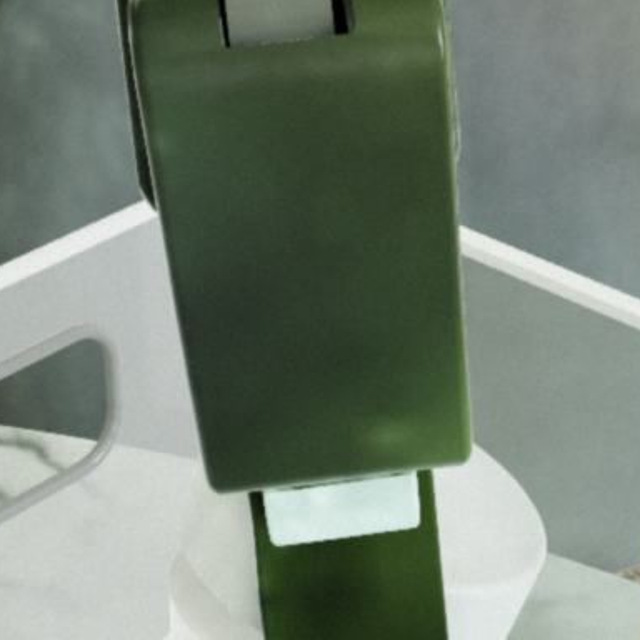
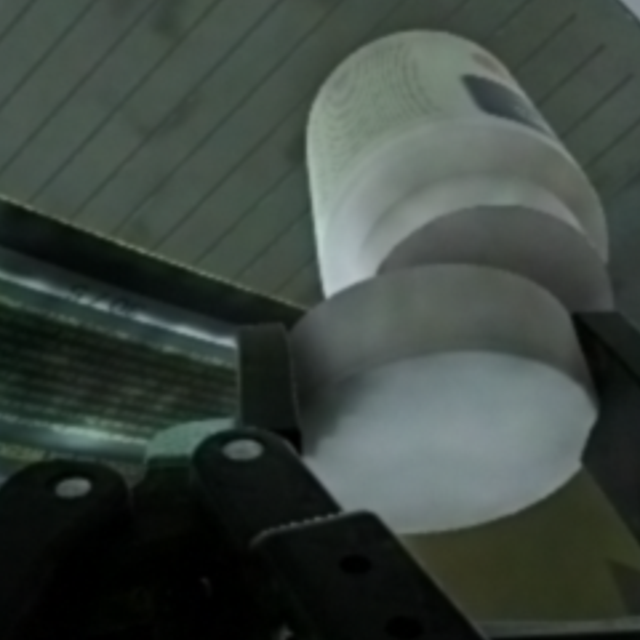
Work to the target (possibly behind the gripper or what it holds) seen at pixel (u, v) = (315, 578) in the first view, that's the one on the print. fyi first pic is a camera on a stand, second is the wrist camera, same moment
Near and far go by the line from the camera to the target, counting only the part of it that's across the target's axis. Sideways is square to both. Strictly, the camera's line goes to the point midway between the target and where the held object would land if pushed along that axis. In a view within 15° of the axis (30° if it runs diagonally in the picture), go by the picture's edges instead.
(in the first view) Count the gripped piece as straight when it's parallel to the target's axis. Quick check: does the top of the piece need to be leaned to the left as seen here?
Yes.

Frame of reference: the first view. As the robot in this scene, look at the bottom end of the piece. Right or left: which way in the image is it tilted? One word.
left

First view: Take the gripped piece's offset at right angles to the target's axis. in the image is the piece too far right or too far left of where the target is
too far right

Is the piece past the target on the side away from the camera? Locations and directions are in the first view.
No

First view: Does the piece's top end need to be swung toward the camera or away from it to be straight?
The top end needs to be swung toward the camera.

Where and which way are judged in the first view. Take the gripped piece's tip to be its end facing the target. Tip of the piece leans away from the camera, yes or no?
No

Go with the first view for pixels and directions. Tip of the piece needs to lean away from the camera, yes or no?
Yes
